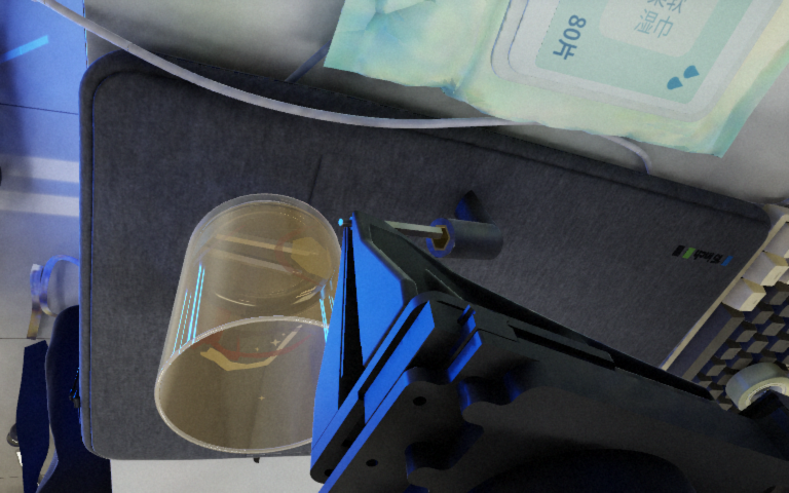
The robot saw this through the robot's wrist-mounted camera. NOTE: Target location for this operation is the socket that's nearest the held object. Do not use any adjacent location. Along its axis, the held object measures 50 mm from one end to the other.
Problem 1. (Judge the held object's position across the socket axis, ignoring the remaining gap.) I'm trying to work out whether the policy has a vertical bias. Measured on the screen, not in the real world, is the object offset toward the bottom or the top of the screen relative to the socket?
Top
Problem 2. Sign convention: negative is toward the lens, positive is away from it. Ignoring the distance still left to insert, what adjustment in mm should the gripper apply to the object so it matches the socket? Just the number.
2
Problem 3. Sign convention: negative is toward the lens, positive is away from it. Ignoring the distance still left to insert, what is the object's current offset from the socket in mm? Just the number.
-2
